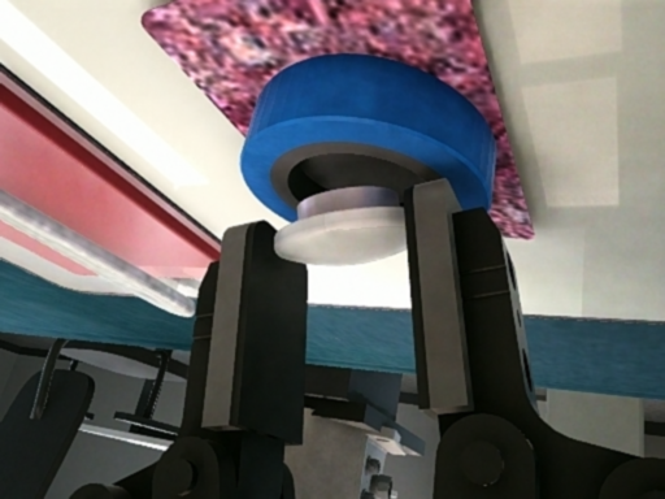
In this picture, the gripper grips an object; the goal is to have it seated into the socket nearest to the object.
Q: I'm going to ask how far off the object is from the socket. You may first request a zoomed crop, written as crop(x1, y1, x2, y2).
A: crop(160, 40, 490, 370)
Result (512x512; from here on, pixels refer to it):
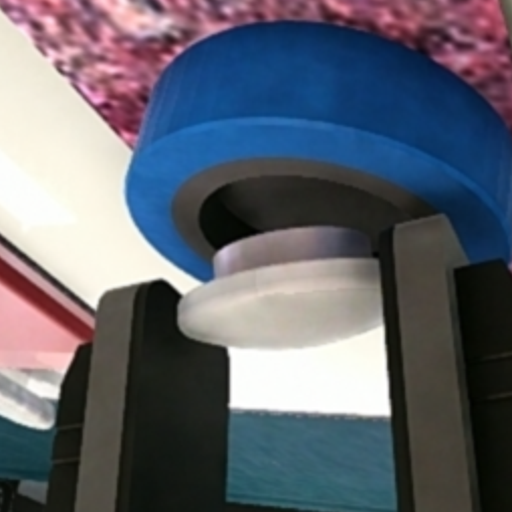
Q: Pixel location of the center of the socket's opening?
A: (313, 241)
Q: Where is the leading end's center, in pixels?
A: (291, 252)
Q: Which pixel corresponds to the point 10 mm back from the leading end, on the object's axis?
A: (301, 332)
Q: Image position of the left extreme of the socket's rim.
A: (198, 218)
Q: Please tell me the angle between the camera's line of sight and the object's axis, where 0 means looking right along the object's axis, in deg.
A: 74
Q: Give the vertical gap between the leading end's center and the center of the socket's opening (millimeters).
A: 4.6
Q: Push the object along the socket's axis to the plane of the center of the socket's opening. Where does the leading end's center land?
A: (298, 219)
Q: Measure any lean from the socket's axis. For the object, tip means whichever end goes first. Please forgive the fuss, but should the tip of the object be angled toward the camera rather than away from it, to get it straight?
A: No
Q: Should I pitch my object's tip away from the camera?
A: Yes.
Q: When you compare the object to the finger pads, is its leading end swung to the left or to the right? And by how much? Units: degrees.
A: 0°
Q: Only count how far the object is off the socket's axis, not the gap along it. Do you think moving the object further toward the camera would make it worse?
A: Yes
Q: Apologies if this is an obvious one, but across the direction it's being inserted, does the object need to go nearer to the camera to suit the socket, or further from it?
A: further
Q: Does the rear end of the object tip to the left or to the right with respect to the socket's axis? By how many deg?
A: 19° right
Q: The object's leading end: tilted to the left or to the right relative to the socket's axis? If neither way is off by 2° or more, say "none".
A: left
